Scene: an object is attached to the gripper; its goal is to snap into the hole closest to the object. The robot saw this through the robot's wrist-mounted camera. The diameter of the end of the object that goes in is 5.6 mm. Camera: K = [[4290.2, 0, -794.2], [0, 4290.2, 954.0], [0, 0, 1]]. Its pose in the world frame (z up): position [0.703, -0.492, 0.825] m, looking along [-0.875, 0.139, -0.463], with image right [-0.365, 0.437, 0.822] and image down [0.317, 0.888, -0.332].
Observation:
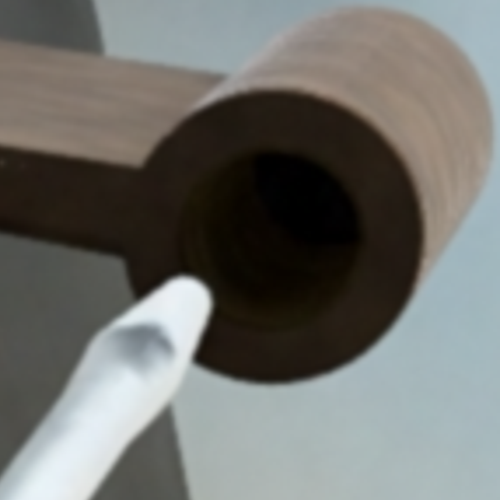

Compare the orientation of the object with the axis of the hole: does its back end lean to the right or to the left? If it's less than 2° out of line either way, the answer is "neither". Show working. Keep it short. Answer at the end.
Leading end at (184, 302)
20 mm back along its center line: (95, 428)
If it were straight, that would be at (124, 369)
The difference has a component of 25.8 px to the left
At about 18.4 px/mm, that's 25.8 / 18.4 = 1.4 mm
Its back end leans asin(1.4 / 20) = 4° that way, so its leading end points to the right
So: Left

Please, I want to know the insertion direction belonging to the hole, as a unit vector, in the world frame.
[-1.00, 0.00, 0.00]

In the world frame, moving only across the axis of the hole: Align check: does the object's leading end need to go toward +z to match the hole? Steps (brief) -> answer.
Move to the right ≈ 2.5 mm, along [0.00, 0.47, 0.88]
Move toward the bottom of the picture ≈ -1.1 mm, along [0.00, 0.88, -0.47]
z: 2.5 × 0.88 + -1.1 × -0.47 = 2.7 mm
So: Yes

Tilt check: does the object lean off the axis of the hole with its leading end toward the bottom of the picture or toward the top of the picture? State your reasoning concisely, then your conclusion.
Leading end at (184, 302)
20 mm back along its center line: (95, 428)
If it were straight, that would be at (124, 369)
The difference has a component of 61.6 px toward the bottom of the picture
At about 18.04 px/mm, that's 61.6 / 18.04 = 3.4 mm
Its back end leans asin(3.4 / 20) = 10° that way, so its leading end points toward the top of the picture
So: Up

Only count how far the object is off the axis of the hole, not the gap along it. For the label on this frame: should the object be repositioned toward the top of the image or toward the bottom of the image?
Top

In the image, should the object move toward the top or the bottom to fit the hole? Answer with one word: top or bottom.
top

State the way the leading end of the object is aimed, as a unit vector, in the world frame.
[-0.98, -0.12, 0.14]
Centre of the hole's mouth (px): (270, 239)
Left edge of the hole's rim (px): (183, 233)
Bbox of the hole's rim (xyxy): [183, 151, 359, 325]
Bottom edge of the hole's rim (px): (263, 325)
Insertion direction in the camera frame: [0.37, -0.32, 0.88]
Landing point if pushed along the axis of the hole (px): (228, 253)
